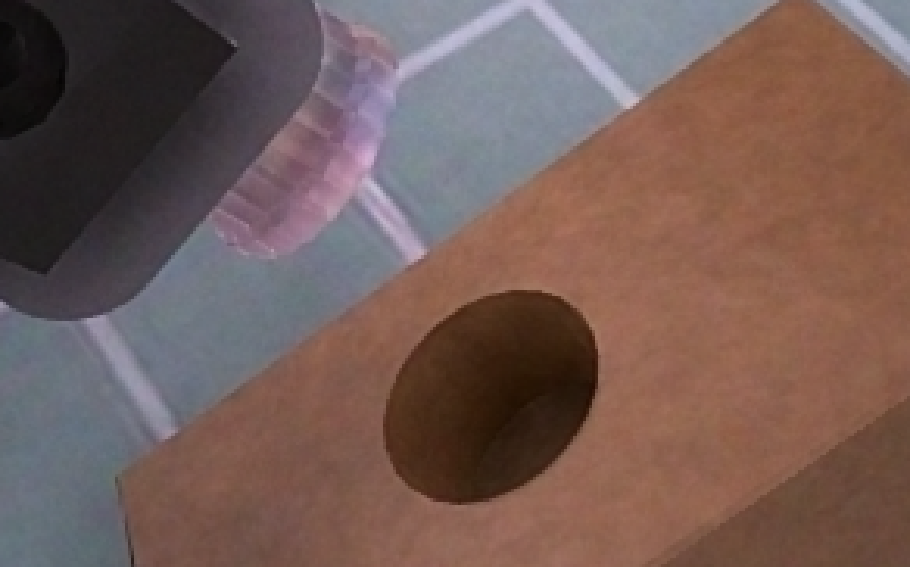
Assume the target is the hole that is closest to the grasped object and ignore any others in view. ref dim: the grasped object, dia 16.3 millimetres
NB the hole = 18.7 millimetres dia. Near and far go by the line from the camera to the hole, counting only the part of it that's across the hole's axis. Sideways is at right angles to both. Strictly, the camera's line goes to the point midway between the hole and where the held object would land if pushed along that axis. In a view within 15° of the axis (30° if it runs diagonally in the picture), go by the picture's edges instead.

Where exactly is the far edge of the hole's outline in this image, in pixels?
(432, 328)
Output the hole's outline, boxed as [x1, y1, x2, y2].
[383, 289, 599, 504]
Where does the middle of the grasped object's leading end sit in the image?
(321, 149)
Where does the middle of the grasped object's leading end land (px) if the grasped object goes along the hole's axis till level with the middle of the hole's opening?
(514, 367)
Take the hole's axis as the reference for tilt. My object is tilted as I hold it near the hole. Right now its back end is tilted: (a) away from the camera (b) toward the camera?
a
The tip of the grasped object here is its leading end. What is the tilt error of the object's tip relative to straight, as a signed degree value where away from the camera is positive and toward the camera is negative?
-10°
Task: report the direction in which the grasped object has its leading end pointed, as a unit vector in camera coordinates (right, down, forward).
[0.74, 0.47, 0.48]
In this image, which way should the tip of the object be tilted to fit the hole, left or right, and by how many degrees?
Left, 15 degrees
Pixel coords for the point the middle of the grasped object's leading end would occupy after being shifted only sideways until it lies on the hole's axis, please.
(289, 178)
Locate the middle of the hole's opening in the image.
(487, 391)
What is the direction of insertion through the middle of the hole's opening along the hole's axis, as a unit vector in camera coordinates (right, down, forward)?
[0.49, 0.60, 0.63]
